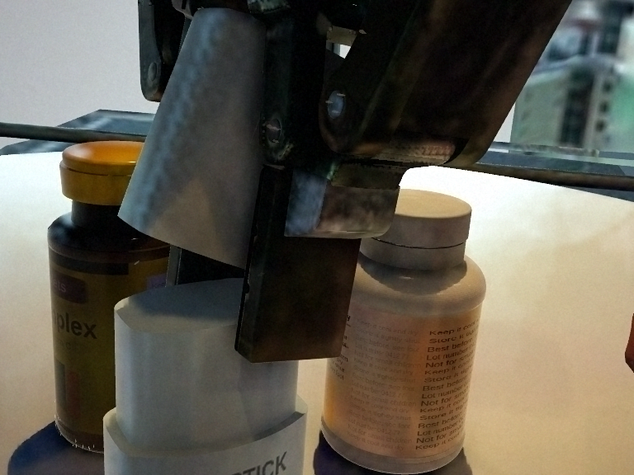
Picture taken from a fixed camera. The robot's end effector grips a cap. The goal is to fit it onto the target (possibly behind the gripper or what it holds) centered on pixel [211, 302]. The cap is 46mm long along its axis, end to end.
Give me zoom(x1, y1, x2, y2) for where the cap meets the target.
zoom(40, 60, 400, 420)
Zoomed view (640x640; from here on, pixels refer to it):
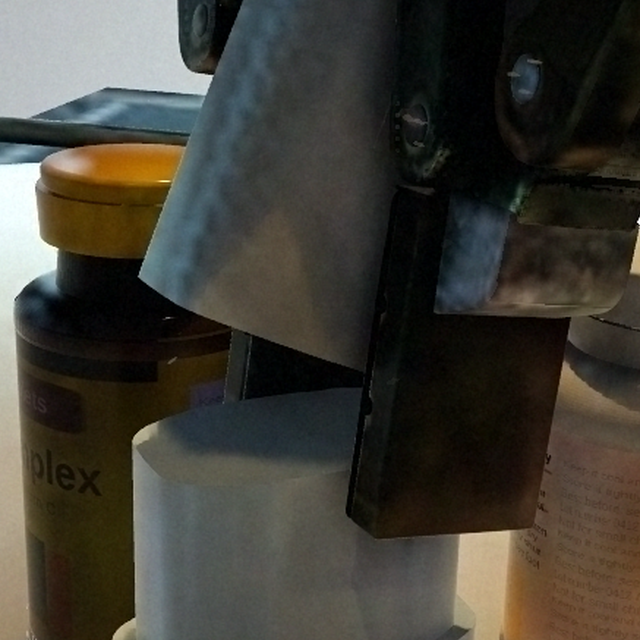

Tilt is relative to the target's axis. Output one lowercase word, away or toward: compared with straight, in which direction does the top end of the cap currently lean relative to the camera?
away

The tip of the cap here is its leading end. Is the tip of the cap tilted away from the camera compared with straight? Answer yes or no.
no

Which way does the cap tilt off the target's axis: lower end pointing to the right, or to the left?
left

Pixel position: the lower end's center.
(327, 343)

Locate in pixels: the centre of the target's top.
(305, 430)

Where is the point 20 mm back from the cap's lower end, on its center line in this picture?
(388, 185)

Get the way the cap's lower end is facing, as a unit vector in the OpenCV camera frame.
[-0.36, 0.93, 0.05]

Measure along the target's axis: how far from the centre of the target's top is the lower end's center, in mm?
11.5 mm

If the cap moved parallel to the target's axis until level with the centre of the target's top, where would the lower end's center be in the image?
(325, 433)

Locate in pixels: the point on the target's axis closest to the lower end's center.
(307, 341)

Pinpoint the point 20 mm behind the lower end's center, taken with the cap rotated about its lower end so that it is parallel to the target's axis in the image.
(332, 177)
